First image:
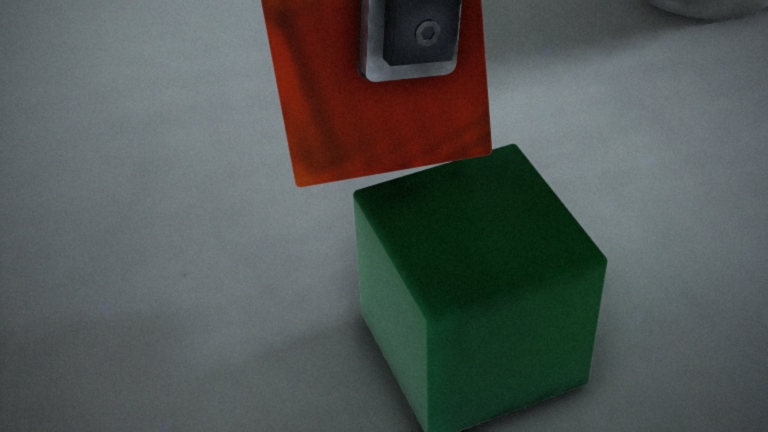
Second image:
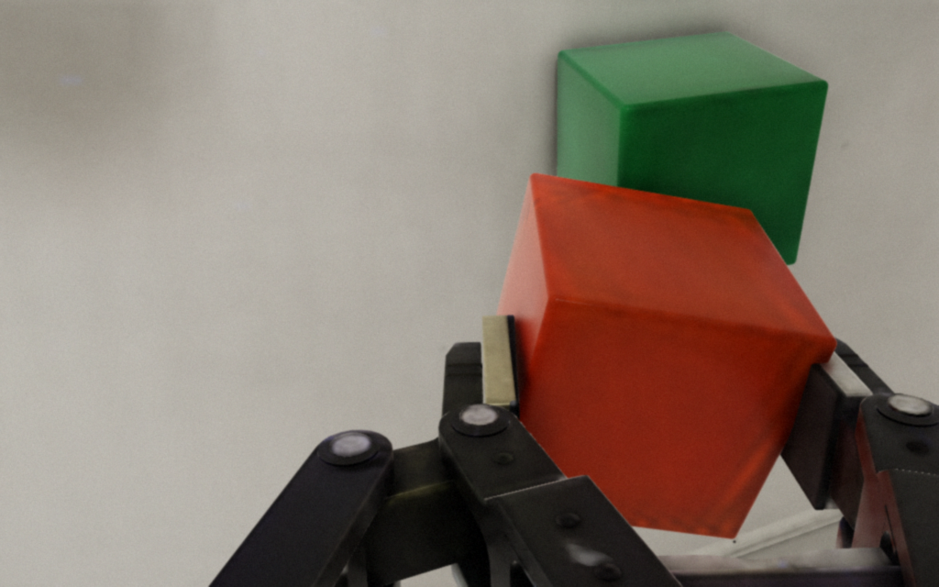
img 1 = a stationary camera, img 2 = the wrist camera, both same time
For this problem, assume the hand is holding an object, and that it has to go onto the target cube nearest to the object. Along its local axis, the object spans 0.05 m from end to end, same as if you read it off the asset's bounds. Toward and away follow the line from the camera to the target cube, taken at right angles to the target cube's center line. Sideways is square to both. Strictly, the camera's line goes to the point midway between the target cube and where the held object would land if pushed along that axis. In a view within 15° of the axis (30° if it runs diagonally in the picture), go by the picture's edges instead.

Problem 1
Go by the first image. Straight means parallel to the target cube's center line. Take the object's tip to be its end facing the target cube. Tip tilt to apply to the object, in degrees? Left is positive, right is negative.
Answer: +5°
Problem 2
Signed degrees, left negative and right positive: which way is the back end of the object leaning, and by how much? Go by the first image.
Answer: -5°
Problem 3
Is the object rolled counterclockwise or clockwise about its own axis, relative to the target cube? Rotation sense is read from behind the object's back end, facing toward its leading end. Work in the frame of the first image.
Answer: clockwise
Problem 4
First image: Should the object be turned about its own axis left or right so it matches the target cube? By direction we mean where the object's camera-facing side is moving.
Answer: right
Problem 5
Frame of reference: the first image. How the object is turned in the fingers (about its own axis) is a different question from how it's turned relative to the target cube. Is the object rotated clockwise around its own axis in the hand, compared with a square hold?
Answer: yes
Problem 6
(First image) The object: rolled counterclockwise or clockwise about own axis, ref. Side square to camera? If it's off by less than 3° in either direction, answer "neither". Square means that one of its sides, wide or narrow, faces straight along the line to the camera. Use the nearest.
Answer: counterclockwise
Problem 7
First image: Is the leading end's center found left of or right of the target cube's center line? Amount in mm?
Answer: left, 24.2 mm
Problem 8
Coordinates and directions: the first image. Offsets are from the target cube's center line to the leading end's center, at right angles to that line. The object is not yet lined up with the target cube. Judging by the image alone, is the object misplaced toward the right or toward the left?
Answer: Toward the left
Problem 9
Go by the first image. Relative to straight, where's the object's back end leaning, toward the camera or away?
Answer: It's leaning away from the camera.
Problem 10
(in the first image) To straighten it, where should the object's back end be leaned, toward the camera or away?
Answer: It should be leaned toward the camera.
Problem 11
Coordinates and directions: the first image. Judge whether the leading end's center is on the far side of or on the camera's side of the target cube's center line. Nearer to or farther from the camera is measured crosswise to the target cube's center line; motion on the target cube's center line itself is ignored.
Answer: far side
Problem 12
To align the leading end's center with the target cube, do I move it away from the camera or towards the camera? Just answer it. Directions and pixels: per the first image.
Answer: towards
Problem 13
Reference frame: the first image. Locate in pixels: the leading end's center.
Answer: (381, 127)
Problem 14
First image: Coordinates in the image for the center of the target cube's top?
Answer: (475, 222)
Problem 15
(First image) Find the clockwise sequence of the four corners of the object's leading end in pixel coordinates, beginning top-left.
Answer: (283, 102), (454, 73), (493, 156), (296, 190)
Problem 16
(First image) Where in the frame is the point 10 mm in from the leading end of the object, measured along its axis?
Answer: (377, 93)
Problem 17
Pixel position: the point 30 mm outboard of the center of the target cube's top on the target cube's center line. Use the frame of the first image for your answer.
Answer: (478, 131)
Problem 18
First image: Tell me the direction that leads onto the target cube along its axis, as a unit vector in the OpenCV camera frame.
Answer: [0.03, 0.72, 0.69]
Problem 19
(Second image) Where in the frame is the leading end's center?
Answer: (611, 285)
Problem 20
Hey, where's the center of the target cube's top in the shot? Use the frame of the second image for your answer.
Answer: (717, 193)
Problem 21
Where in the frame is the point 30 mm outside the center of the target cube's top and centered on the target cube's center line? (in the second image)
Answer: (783, 251)
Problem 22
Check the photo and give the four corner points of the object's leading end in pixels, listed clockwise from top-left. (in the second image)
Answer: (530, 169), (752, 207), (680, 383), (485, 354)
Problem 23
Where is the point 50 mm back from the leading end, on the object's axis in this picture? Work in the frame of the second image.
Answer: (653, 433)
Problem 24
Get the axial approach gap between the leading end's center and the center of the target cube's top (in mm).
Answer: 12.8 mm
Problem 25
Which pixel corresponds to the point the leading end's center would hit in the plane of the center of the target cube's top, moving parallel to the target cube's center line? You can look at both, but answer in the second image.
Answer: (593, 259)
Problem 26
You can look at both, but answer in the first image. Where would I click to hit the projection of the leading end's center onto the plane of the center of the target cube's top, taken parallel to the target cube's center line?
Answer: (383, 164)
